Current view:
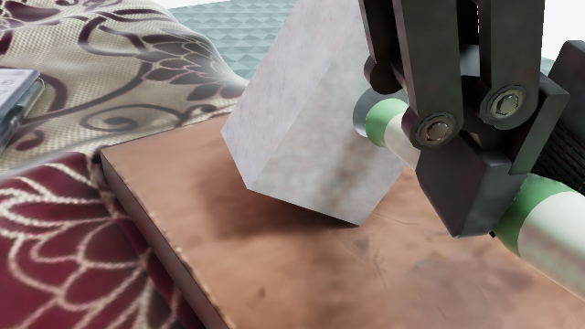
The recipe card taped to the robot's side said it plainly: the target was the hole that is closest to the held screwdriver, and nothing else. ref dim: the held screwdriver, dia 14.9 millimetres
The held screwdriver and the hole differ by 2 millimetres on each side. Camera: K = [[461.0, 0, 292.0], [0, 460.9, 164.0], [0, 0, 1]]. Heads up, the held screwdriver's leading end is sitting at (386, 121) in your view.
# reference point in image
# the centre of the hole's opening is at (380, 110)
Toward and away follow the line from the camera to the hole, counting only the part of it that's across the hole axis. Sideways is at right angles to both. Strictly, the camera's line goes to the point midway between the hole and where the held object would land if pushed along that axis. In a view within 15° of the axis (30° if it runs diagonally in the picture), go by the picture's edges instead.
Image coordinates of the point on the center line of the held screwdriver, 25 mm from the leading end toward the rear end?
(427, 148)
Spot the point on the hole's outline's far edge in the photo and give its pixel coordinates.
(397, 125)
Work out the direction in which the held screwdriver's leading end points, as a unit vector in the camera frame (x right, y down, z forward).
[-0.22, -0.35, 0.91]
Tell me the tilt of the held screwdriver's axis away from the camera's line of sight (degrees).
28.9
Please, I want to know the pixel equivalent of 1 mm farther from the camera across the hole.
2.5
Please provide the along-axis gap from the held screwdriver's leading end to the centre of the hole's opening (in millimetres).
4.3
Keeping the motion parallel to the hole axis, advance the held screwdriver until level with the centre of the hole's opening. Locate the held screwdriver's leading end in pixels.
(379, 115)
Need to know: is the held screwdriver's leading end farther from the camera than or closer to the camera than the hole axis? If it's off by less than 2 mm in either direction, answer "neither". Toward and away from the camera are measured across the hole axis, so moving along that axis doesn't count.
neither
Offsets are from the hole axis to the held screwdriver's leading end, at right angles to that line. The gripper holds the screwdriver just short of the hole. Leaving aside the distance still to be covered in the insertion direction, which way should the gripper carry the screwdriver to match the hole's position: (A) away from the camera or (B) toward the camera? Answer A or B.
B
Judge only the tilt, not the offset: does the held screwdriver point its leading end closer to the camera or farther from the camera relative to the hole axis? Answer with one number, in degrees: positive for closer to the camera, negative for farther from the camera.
-14.3
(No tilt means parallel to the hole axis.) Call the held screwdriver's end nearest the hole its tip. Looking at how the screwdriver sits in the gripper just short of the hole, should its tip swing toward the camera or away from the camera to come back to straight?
Its tip should swing 14.3° toward the camera.
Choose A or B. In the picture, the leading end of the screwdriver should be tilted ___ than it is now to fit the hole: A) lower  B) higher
B
